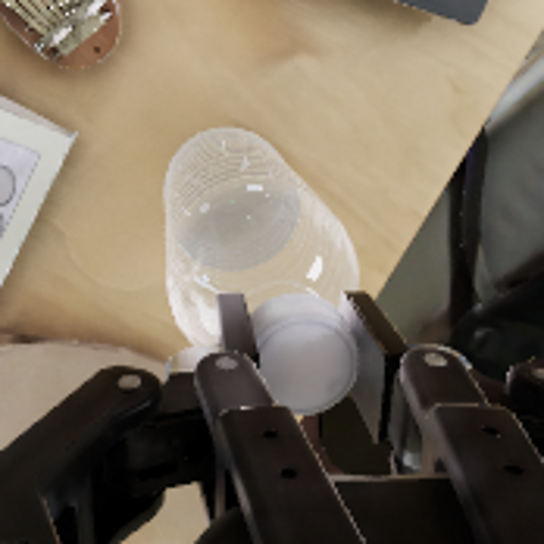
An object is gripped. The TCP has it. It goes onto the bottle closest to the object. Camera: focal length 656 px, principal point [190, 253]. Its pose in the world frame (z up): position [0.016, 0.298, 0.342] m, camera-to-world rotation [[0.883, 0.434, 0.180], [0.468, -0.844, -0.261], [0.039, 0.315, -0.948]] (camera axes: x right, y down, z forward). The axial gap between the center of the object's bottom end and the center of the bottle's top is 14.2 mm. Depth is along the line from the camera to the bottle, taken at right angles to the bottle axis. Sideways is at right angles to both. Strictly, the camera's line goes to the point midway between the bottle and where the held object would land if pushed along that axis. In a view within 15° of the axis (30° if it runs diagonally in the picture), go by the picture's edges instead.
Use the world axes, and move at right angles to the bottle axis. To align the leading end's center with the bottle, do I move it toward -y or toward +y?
-y
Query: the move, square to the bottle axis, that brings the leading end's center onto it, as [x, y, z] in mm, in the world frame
[0.2, -2.2, 0.0]
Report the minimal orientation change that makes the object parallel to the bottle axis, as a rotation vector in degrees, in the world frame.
[0, 1, 0]
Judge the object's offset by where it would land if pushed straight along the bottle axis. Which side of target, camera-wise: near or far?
Near.
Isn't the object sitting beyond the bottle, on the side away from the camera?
No
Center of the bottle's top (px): [280, 328]
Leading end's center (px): [293, 345]
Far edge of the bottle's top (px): [297, 370]
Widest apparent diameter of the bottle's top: 101 px
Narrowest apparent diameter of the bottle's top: 91 px
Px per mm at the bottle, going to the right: 3.7
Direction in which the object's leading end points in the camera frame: [-0.02, -0.31, 0.95]
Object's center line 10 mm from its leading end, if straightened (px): [301, 364]
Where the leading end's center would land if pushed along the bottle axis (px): [284, 321]
